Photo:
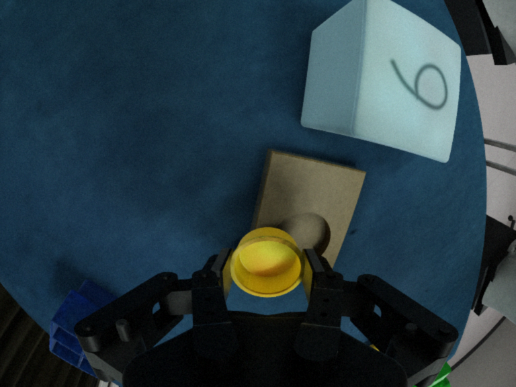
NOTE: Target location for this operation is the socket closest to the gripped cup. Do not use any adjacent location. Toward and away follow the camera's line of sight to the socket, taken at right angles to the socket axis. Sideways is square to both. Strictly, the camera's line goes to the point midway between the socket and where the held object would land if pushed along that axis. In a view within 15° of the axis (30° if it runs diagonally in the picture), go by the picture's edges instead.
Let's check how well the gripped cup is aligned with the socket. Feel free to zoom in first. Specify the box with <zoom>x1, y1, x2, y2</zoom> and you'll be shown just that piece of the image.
<zoom>110, 90, 370, 350</zoom>
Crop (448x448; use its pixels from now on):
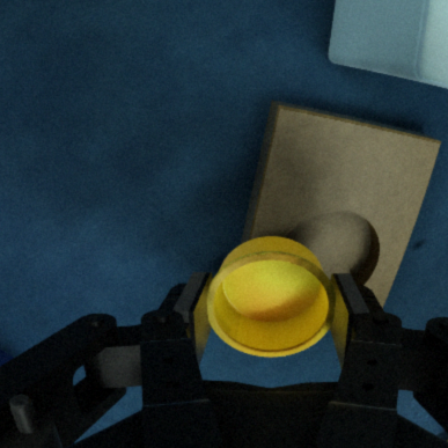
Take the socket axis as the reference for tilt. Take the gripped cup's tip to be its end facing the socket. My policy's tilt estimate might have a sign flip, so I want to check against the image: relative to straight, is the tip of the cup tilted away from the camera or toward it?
The tip is tilted away from the camera.
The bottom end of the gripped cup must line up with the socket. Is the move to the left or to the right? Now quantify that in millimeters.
right, 25.2 mm
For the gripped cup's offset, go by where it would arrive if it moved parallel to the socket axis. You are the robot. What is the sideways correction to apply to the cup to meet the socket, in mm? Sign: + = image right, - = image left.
+25.2 mm
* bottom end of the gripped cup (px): [271, 281]
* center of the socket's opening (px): [329, 260]
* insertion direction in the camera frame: [-0.14, -0.32, 0.94]
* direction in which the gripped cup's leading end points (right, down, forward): [0.04, -0.32, 0.95]
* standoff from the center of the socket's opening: 8.6 mm
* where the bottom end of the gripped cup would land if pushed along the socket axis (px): [267, 270]
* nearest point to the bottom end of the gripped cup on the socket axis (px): [335, 270]
